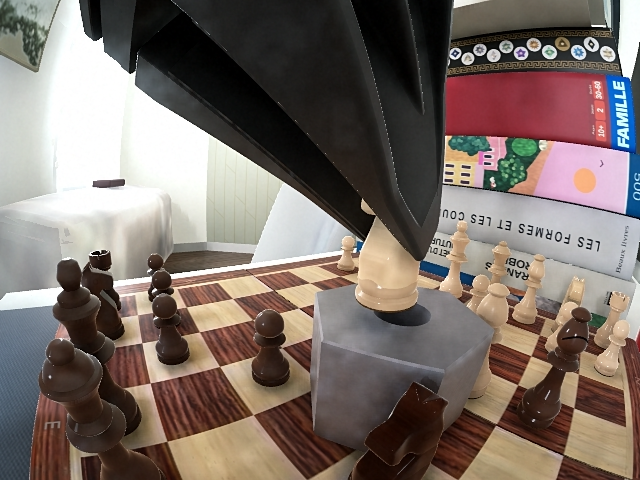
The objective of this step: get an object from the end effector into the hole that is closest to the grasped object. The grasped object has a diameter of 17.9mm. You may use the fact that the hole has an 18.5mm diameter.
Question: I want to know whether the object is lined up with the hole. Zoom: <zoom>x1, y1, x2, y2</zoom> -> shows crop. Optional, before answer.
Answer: <zoom>320, 200, 490, 370</zoom>
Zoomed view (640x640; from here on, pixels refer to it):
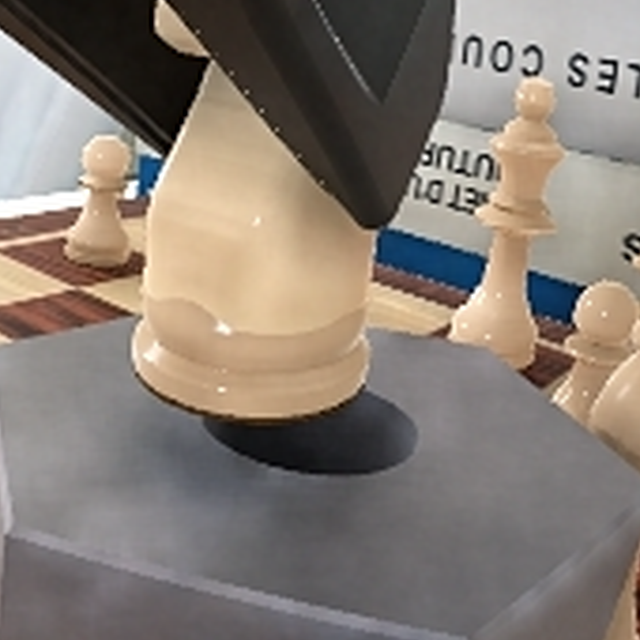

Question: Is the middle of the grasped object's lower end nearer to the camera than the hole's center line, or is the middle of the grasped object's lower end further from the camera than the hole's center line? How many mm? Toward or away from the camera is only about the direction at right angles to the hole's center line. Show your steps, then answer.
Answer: Lower end at (249, 367), hole at (309, 420)
Gap along the axis ≈ 5.9 mm
Pushed straight in, it lands at (238, 436)
Its miss has a component of 26.8 px nearer to the camera
Scale that way ≈ 5.44 px/mm
Offset = 26.8 / 5.44 = 4.9 mm
So: nearer, 4.9 mm

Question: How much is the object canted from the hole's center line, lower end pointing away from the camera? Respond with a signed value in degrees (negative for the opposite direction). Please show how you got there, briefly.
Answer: If it were straight, the object would be seen about 67° from end-on
It's seen about 64° from end-on
Its top leans 67 - 64 = 3° nearer to the camera, so its lower end points further from the camera
So: 3
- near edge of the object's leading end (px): (236, 423)
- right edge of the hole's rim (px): (419, 436)
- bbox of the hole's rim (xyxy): [197, 374, 419, 475]
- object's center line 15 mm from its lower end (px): (264, 177)
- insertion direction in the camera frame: [-0.06, 0.98, 0.21]
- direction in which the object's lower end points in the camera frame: [0.01, 0.97, 0.25]
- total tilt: 4 deg
